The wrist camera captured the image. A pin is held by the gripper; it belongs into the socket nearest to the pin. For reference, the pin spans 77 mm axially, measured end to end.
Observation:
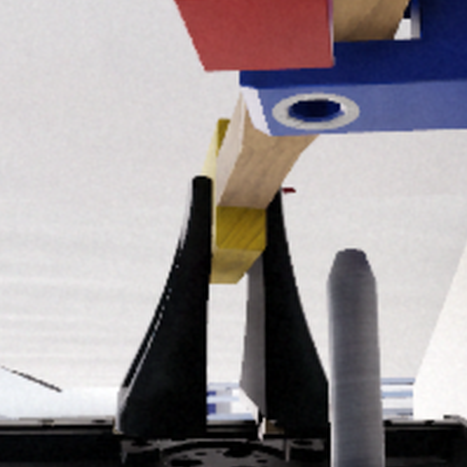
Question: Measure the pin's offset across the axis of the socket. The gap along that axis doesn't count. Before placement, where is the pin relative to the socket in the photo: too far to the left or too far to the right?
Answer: It's too far to the right.
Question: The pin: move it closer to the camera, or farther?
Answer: Farther
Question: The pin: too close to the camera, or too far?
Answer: Too close
